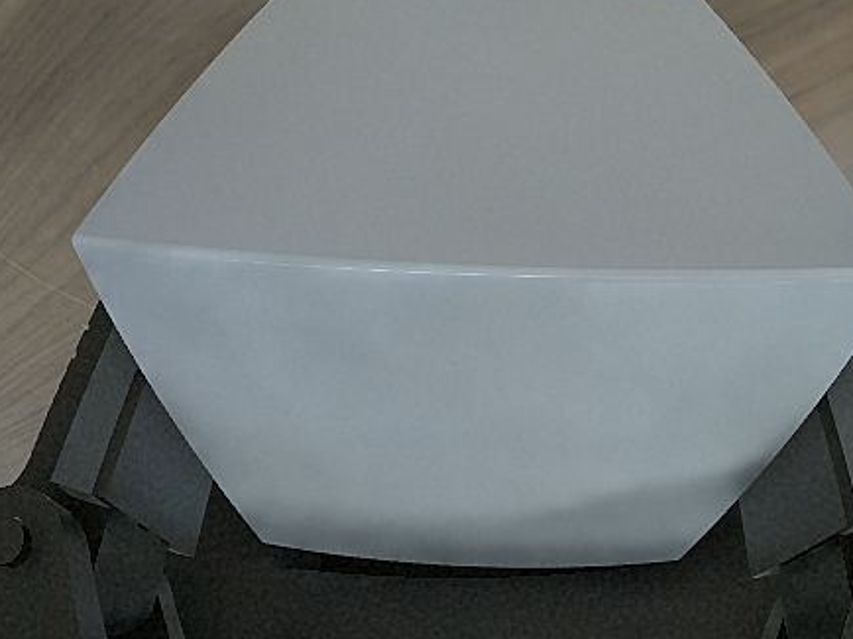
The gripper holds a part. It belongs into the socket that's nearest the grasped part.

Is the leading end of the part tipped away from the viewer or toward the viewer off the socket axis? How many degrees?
away, 5 degrees
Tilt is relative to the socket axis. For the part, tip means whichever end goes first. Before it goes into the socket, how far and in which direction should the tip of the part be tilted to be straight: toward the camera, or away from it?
5° toward the camera
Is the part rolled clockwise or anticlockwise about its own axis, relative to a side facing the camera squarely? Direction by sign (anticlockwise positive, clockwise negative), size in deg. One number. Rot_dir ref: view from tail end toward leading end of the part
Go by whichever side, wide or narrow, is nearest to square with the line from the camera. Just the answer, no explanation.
1
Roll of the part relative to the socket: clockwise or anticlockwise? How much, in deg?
clockwise, 3 degrees
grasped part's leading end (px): [478, 394]
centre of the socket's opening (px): [471, 417]
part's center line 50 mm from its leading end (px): [490, 171]
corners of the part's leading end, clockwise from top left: [336, 260], [629, 272], [679, 560], [261, 543]
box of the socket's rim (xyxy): [269, 298, 675, 565]
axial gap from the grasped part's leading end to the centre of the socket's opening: 7.9 mm
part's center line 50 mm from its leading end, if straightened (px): [486, 152]
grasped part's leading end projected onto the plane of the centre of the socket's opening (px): [477, 419]
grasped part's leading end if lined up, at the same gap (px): [472, 392]
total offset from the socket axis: 1.2 mm
